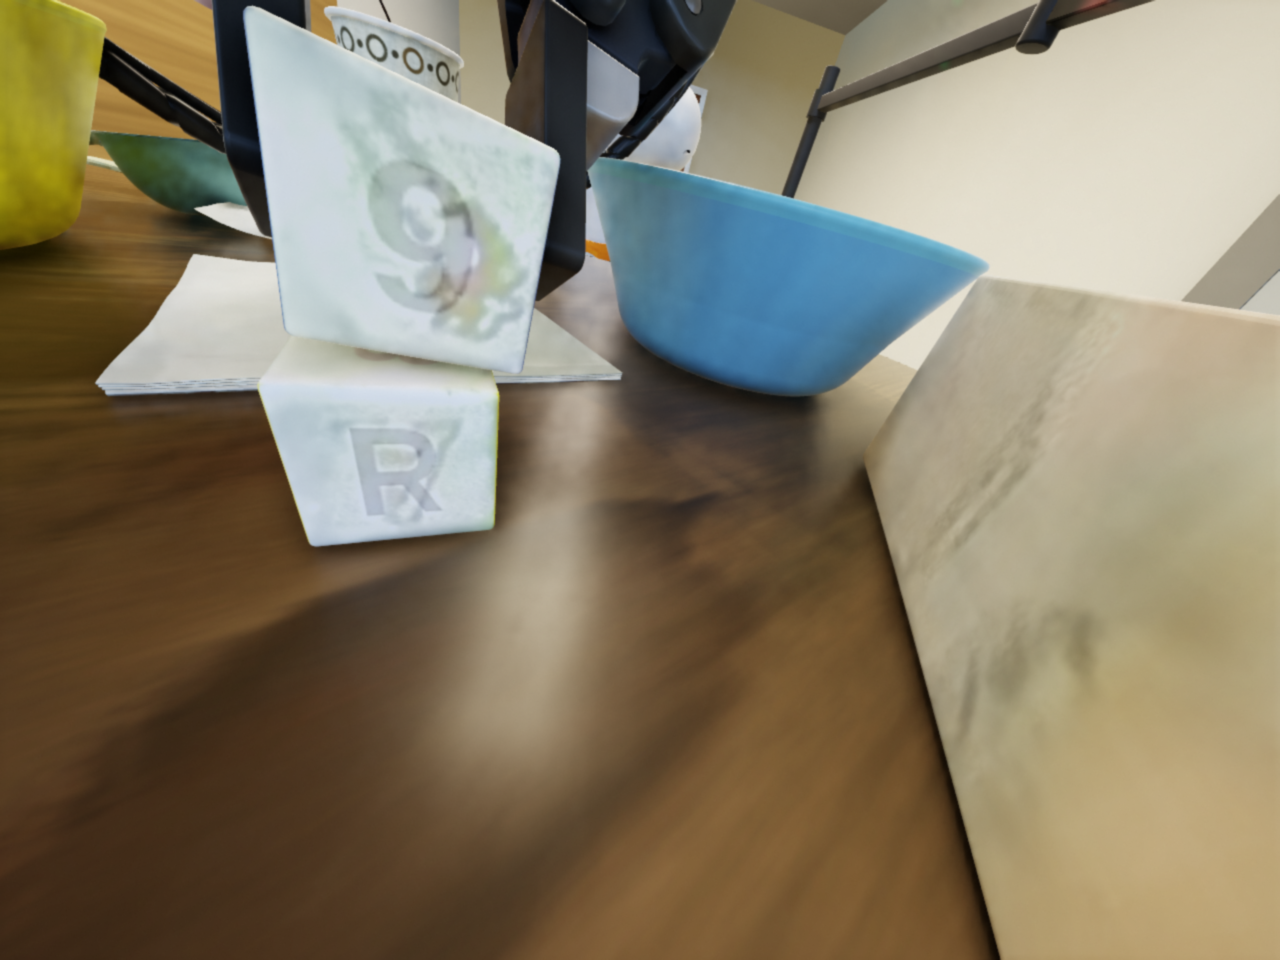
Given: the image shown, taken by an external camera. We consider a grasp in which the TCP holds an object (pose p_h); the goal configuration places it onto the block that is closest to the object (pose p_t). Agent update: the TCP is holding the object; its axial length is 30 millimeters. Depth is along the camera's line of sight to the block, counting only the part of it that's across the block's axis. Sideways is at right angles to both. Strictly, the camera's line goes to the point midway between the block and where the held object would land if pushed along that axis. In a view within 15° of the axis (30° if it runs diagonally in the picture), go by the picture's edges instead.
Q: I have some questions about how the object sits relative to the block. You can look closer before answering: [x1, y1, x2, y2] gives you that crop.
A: [170, 0, 710, 540]
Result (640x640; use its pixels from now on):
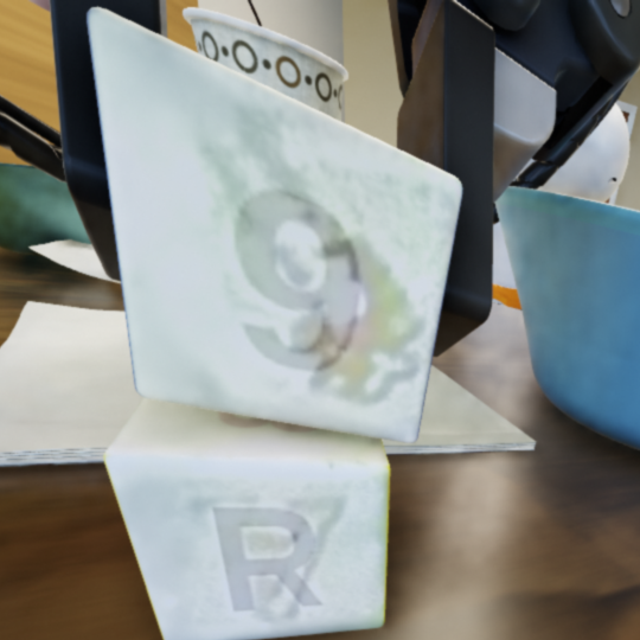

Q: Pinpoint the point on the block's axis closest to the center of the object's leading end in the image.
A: (264, 395)

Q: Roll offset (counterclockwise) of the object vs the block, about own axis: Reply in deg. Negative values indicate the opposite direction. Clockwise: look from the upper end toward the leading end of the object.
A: -1

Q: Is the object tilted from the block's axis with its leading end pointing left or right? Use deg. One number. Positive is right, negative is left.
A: -7

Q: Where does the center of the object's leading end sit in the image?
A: (297, 389)

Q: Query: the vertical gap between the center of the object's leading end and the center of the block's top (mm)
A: 2.6 mm

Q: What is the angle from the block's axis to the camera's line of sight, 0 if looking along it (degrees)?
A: 69 degrees

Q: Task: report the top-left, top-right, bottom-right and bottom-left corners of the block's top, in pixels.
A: (156, 370), (368, 390), (391, 464), (93, 455)

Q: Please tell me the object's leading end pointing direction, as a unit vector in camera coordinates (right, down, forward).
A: [-0.32, 0.81, 0.49]

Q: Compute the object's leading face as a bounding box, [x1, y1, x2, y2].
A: [133, 335, 418, 448]

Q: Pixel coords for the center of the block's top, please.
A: (266, 414)

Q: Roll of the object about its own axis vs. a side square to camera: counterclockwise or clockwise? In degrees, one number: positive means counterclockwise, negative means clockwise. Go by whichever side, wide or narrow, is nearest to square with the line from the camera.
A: 0

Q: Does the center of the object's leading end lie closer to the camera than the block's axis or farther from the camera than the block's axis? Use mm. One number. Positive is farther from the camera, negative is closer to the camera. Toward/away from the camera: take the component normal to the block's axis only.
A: 3.6

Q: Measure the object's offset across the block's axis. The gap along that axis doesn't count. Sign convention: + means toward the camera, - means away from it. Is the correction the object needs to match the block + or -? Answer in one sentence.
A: The correction is +.

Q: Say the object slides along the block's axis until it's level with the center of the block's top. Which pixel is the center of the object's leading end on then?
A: (298, 407)

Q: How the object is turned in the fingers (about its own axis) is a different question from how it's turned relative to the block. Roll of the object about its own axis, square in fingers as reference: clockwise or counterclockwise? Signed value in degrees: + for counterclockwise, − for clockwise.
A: -8
